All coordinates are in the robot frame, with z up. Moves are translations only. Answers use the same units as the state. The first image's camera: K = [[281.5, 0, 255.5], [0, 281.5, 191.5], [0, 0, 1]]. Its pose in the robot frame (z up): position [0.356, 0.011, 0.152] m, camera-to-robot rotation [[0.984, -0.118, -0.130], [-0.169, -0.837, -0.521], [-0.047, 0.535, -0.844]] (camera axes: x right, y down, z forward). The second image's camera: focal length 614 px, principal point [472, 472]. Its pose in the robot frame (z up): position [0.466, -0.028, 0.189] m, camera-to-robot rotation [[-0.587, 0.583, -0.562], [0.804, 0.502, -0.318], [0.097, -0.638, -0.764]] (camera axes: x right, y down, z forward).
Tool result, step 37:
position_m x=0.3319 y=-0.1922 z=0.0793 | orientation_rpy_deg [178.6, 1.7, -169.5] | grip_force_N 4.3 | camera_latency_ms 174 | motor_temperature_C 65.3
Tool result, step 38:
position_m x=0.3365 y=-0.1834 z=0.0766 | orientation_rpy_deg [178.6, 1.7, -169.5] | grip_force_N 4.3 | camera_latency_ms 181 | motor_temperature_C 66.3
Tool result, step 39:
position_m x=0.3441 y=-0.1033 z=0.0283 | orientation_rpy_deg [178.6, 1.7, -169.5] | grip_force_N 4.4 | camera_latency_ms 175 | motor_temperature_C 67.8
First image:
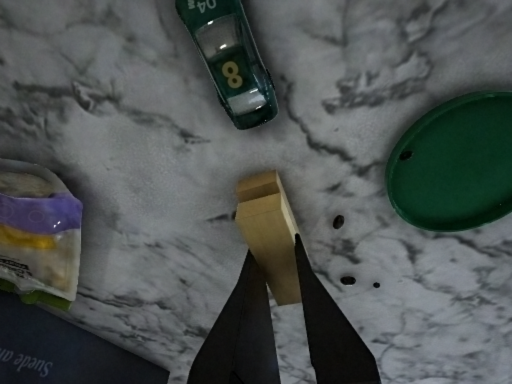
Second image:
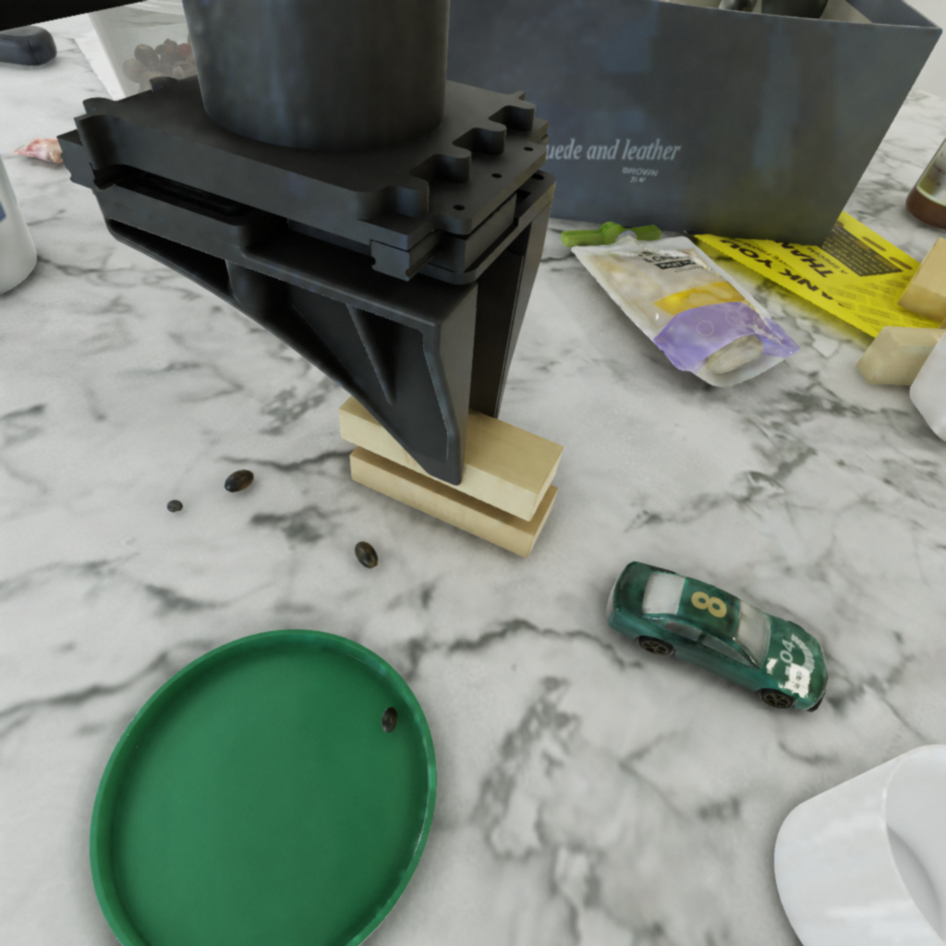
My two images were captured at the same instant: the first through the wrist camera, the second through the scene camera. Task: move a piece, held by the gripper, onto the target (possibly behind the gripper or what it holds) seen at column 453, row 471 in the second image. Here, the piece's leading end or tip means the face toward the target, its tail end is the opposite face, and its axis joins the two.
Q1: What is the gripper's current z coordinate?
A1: 0.0283

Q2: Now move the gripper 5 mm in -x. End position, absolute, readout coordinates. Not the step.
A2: x=0.3391 y=-0.1033 z=0.0283
